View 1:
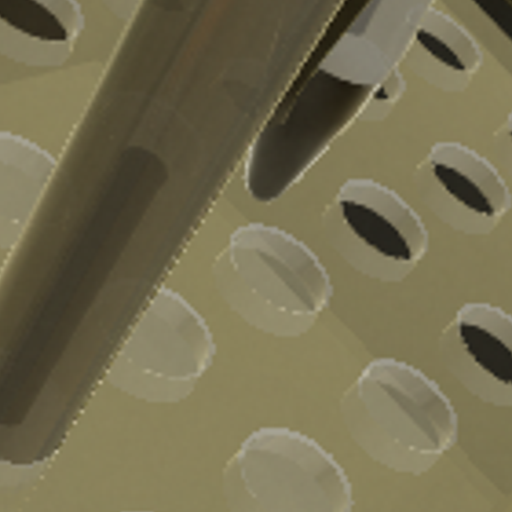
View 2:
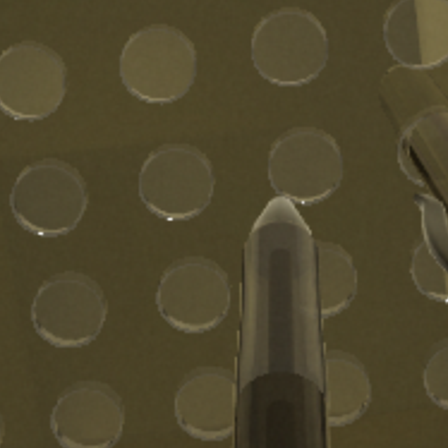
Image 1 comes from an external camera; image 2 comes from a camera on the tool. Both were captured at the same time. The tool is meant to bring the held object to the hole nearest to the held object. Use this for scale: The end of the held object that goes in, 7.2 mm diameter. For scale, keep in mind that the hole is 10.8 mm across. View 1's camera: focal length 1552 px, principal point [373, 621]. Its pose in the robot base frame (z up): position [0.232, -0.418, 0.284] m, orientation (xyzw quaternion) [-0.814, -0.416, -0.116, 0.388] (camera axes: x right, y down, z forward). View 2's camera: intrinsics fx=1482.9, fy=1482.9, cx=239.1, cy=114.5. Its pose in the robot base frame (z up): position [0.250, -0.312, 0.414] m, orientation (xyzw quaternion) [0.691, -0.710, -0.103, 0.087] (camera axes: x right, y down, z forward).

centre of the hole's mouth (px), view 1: [156, 328]
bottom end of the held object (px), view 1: [259, 193]
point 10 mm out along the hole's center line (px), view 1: [203, 253]
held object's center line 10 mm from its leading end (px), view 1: [308, 97]
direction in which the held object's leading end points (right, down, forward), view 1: [-0.45, 0.61, 0.65]
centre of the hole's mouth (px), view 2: [305, 168]
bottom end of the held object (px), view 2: [280, 205]
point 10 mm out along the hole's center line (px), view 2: [306, 188]
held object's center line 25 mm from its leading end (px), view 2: [280, 286]
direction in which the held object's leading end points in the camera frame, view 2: [0.02, -0.36, 0.93]
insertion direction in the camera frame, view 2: [0.02, -0.27, 0.96]
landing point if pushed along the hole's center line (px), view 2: [279, 172]
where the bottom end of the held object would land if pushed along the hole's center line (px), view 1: [181, 314]
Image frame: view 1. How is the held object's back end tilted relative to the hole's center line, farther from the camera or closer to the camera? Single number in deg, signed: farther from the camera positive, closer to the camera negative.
3.1
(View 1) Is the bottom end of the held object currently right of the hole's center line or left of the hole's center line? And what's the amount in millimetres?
1.3 mm right
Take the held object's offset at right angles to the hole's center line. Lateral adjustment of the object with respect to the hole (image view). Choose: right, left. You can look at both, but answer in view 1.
Left
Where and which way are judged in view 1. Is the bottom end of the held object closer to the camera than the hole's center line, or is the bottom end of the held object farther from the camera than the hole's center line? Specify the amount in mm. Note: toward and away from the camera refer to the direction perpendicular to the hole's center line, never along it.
3.8 mm farther
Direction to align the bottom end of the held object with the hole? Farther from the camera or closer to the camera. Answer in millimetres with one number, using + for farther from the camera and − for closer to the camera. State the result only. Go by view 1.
-3.8
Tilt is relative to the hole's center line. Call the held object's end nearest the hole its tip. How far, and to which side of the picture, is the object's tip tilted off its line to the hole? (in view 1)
5.0° to the right
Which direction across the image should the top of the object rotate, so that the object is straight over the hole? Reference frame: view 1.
Right
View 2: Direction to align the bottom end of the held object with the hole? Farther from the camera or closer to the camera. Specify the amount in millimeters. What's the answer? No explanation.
0.5 mm closer
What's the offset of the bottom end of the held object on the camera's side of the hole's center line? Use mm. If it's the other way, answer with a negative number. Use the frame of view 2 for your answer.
-0.5
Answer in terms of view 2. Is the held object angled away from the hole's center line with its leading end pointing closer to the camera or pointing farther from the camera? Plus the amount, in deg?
5.8° closer
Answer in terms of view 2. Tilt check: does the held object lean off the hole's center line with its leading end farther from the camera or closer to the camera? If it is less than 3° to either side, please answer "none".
closer
